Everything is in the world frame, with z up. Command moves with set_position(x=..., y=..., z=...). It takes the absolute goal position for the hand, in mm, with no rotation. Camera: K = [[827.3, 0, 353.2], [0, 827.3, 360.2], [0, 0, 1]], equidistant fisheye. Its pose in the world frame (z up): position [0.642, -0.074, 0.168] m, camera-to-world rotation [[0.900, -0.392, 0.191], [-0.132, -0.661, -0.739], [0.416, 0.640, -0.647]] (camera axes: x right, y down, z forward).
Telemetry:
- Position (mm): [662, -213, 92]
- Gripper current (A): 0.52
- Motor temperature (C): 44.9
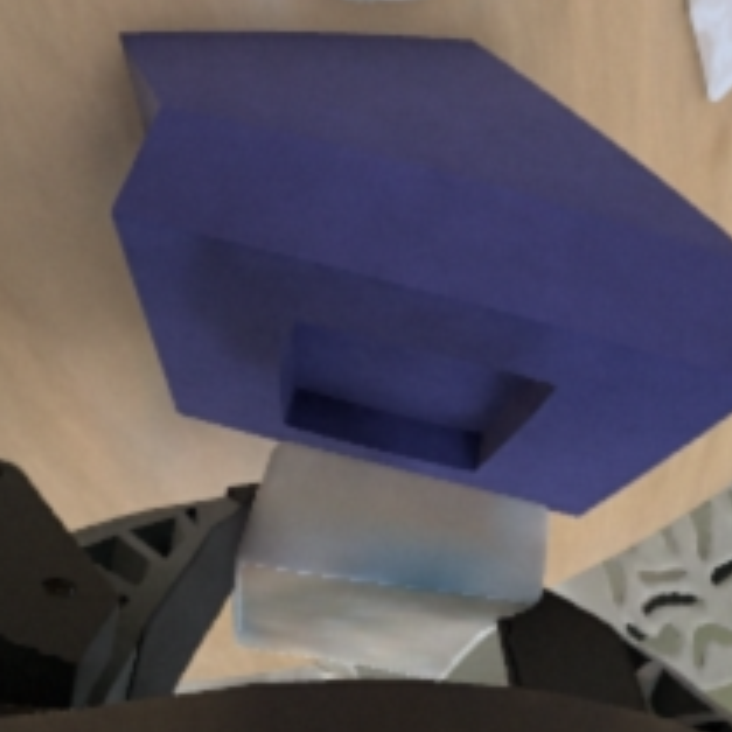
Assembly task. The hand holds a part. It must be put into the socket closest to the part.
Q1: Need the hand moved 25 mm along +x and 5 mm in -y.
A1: set_position(x=687, y=-218, z=92)
